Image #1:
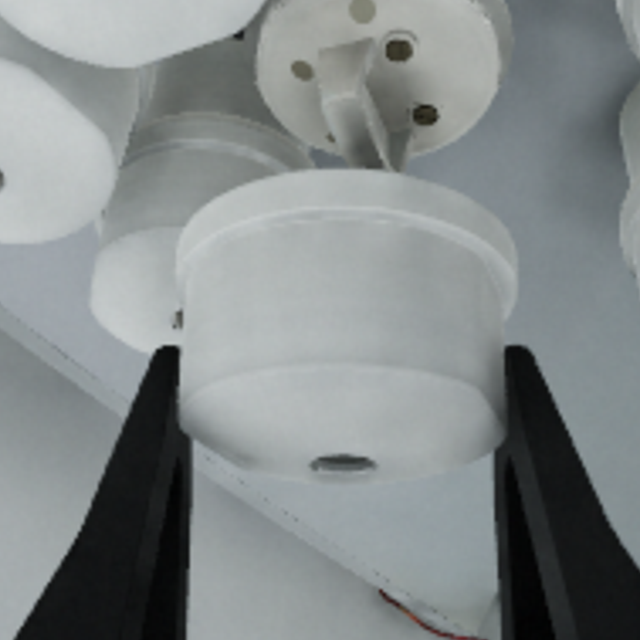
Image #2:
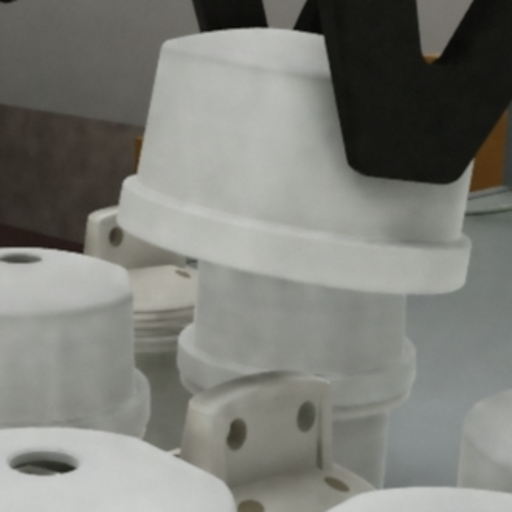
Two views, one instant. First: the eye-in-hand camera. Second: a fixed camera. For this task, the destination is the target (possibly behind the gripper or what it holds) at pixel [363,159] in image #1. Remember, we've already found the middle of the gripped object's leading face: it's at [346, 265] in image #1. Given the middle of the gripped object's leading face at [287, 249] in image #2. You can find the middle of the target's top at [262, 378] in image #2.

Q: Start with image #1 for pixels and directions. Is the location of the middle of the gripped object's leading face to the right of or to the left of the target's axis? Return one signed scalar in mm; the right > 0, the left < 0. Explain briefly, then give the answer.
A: Leading end at [346, 265], target at [363, 159]
Gap along the axis ≈ 20.3 mm
Pushed straight on, it lands at [350, 168]
Its miss has a component of 12.8 px to the left
Scale that way ≈ 6.16 px/mm
Offset = 12.8 / 6.16 = 2.1 mm
Answer: -2.1
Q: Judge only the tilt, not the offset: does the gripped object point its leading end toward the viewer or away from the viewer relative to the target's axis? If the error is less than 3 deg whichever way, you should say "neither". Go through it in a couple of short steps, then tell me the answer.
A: If it were straight, the gripped object would be seen about 51° from end-on
It's seen about 60° from end-on
Its back end leans 60 - 51 = 9° away from the viewer, so its leading end points toward the viewer
Answer: Toward
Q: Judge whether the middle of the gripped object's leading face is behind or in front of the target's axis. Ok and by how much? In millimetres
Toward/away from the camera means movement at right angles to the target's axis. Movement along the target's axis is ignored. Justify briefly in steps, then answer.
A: Image #1: leading end at [346, 265], target at [363, 159]
Image #2: leading end at [287, 249], target at [262, 378]
Let g be the gap along the axis, d the offset away from image #1's camera, and s the offset to the right in image #1
s ≈ -2.1 mm
In image #1 it looks 15.9 mm out along the axis: 0.71 g + 0.71 d + 0.01 s = 15.9
In image #2 it looks 2.8 mm across the axis (right is positive): 0.93 d - 0.36 s = 2.8
Solving: g = 20.2 mm, d = 2.2 mm
Answer: 2.2 mm behind
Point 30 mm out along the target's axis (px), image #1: [359, 309]
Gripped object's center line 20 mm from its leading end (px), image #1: [344, 389]
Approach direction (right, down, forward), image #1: [-0.01, -0.81, 0.58]
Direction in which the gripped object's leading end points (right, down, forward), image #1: [-0.01, -0.89, 0.45]
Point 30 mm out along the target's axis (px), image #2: [270, 181]
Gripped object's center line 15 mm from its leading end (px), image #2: [306, 148]
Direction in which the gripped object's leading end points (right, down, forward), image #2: [-0.15, 0.97, 0.18]
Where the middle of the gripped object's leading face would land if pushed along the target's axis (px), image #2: [281, 382]
